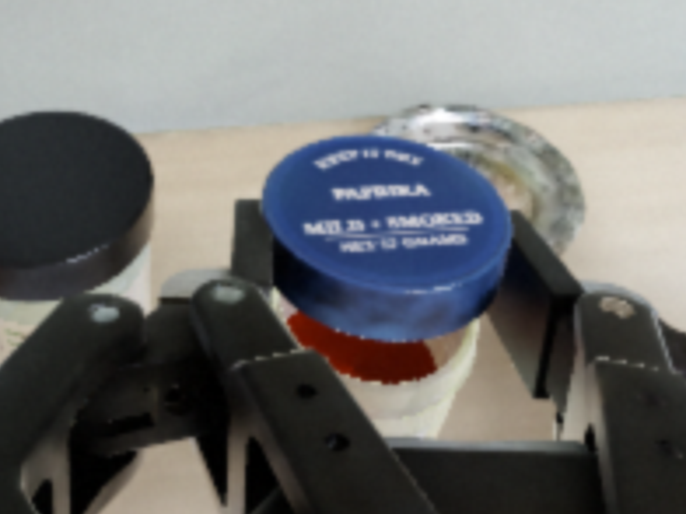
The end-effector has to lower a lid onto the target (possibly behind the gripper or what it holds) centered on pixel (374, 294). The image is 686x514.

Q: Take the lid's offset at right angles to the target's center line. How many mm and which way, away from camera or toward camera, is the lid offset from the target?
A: 2.8 mm away from the camera.
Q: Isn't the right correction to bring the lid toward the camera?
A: Yes
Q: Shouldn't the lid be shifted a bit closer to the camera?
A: Yes
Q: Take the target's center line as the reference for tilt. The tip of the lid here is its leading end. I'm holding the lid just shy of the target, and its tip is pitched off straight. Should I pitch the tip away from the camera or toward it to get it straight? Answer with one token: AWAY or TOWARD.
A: AWAY
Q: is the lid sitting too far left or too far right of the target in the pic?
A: too far left
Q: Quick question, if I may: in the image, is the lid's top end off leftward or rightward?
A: It is off 4° leftward.
